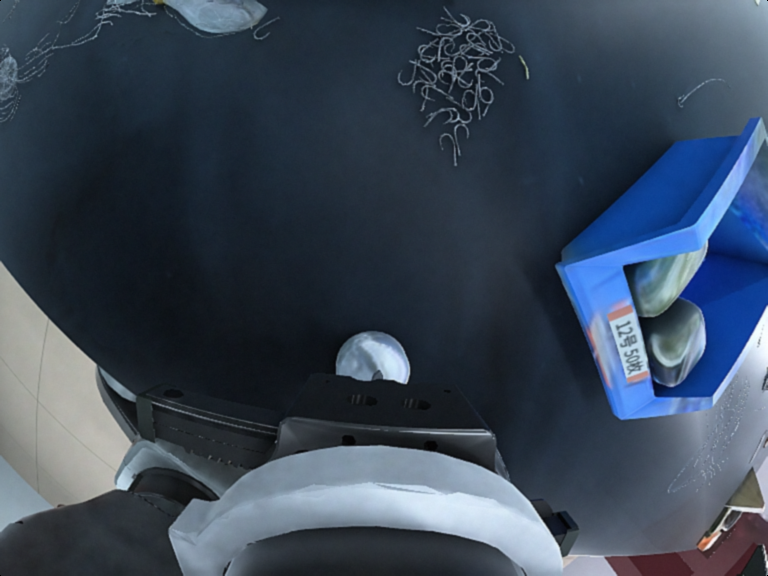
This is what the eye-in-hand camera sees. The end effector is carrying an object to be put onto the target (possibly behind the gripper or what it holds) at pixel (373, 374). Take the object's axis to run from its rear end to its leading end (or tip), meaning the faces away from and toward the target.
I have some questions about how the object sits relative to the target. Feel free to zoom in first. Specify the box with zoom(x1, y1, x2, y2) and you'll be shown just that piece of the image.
zoom(320, 310, 440, 430)
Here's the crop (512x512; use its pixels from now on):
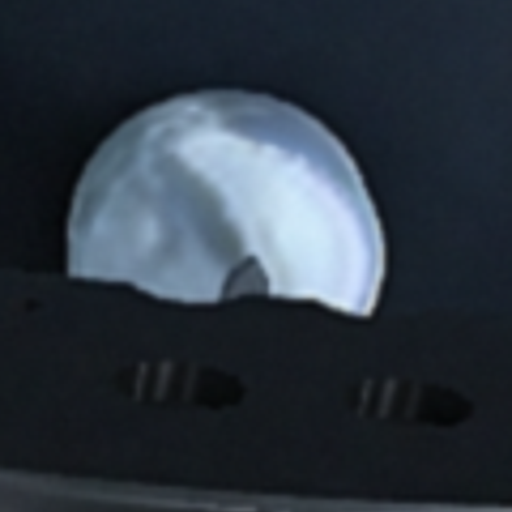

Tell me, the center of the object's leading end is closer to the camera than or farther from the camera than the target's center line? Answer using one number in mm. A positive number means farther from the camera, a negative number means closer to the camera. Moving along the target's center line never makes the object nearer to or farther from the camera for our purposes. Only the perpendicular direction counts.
2.6

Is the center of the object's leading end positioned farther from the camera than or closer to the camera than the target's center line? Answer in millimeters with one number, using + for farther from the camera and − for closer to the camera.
2.6

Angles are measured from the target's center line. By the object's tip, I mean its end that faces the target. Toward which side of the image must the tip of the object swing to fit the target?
Left

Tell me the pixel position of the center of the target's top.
(228, 275)

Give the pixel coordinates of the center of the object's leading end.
(233, 327)

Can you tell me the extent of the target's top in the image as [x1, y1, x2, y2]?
[73, 132, 380, 404]

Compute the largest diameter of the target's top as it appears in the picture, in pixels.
309

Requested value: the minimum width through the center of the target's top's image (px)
270

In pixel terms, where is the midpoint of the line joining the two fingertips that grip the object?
(229, 349)

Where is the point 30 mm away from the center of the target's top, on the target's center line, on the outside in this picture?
(256, 416)

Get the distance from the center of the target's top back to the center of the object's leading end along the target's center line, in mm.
7.6

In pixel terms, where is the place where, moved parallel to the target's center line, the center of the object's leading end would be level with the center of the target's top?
(227, 295)

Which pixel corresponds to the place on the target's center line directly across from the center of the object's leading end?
(234, 306)
